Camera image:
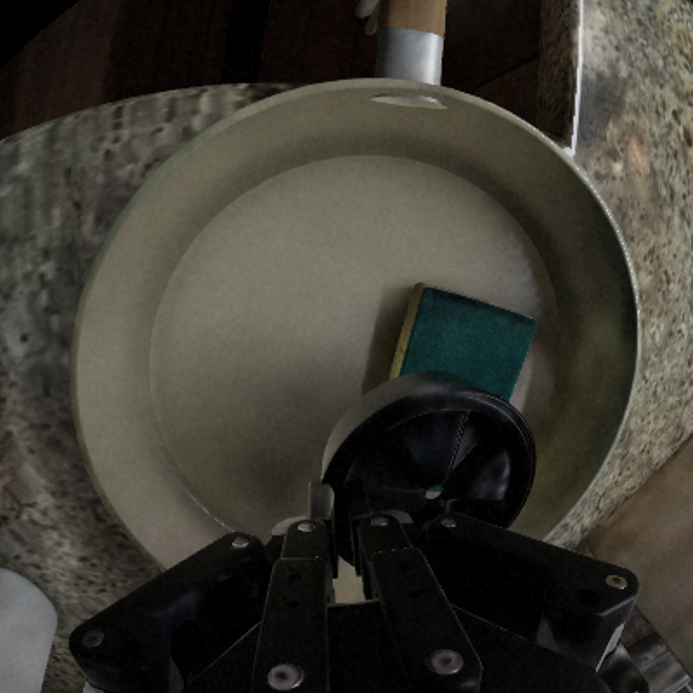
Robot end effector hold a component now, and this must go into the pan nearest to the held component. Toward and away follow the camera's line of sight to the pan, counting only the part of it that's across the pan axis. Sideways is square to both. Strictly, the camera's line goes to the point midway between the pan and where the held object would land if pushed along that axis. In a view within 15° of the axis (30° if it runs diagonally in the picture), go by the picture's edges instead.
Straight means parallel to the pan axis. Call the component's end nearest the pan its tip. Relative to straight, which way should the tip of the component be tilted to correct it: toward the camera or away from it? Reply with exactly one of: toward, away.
toward
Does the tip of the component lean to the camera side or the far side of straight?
It leans to the far side, by 5°.
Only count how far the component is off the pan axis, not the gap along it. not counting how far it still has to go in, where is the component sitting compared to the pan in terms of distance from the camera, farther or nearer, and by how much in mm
farther, 17.7 mm
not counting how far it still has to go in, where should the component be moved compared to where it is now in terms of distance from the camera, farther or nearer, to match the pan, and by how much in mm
nearer, 17.7 mm
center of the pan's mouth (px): (400, 428)
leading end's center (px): (420, 462)
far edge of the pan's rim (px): (491, 578)
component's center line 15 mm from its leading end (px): (431, 478)
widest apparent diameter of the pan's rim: 573 px
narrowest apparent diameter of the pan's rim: 522 px
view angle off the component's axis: 33 degrees
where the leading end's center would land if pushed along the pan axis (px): (417, 456)
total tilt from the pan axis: 5 degrees
